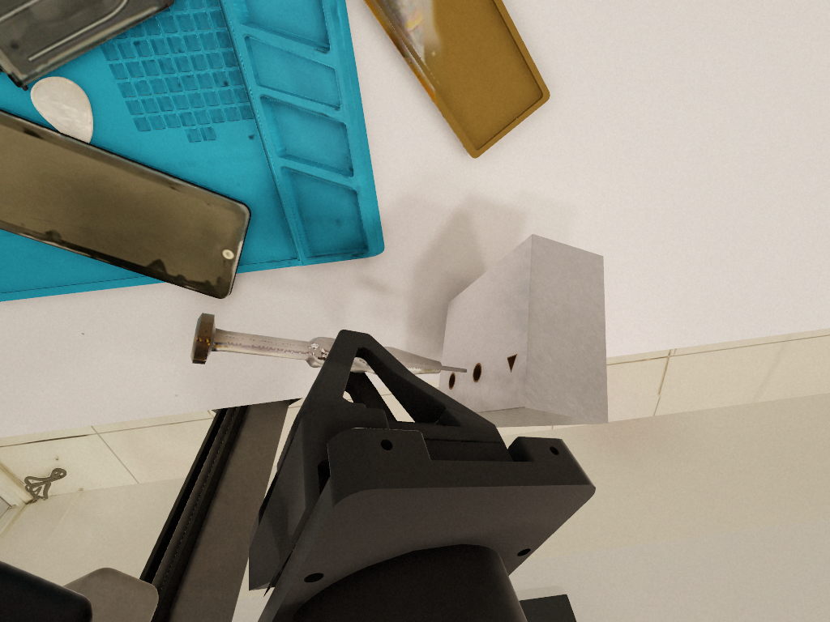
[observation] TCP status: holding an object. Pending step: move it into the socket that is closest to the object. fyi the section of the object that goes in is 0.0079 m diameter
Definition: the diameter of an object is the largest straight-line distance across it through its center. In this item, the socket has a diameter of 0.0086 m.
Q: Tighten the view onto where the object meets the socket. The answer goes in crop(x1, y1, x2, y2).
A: crop(410, 320, 510, 420)
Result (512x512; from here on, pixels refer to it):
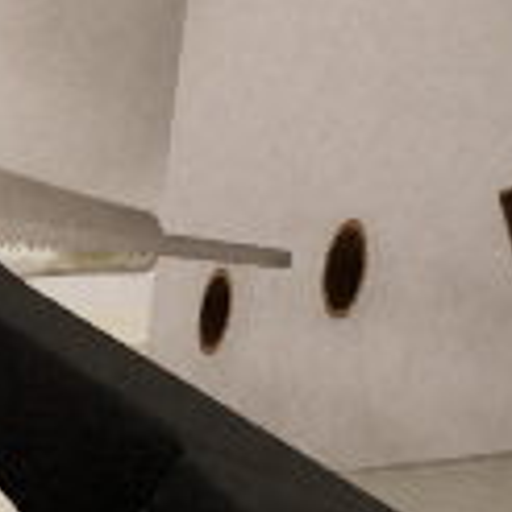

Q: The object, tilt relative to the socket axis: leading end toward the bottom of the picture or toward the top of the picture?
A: Up

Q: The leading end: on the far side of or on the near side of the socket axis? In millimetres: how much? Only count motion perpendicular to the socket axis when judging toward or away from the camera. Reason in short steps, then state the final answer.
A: Leading end at (286, 259), socket at (344, 269)
Gap along the axis ≈ 4.9 mm
Pushed straight in, it lands at (329, 268)
Its miss has a component of 14.4 px to the far side
Scale that way ≈ 4.01 px/mm
Offset = 14.4 / 4.01 = 3.6 mm
Answer: 3.6 mm to the far side

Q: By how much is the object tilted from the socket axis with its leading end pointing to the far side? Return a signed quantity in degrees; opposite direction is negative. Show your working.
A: If it were straight, the object would be seen about 67° from end-on
It's seen about 52° from end-on
Its back end leans 67 - 52 = 15° to the near side, so its leading end points to the far side
Answer: +15

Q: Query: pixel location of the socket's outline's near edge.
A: (361, 273)

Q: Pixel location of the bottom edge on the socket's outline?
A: (336, 310)

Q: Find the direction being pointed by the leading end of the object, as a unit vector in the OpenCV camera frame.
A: [0.86, 0.17, 0.49]

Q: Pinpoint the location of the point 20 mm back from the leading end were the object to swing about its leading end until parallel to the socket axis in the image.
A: (106, 221)
